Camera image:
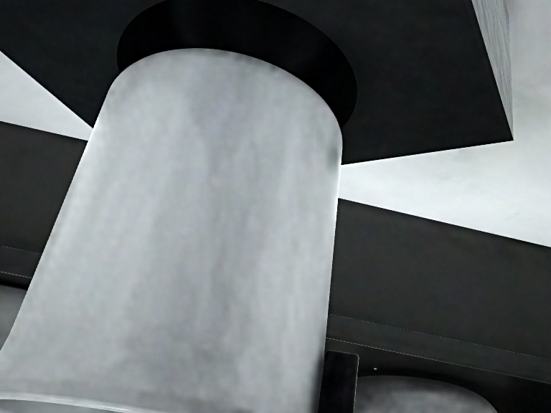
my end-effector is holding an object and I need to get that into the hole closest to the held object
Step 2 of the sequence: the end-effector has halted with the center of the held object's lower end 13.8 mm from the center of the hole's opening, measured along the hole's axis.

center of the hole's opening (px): [236, 87]
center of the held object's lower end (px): [227, 119]
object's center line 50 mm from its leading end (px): [187, 292]
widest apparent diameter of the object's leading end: 222 px
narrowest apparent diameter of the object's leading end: 125 px
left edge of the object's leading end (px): [118, 93]
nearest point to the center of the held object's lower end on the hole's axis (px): [227, 126]
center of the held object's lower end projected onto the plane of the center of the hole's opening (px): [236, 80]
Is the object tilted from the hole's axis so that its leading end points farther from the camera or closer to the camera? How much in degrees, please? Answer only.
closer, 1°
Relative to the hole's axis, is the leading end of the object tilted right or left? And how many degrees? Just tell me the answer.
0°
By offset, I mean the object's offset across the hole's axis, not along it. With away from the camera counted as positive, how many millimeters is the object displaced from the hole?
-3.1 mm
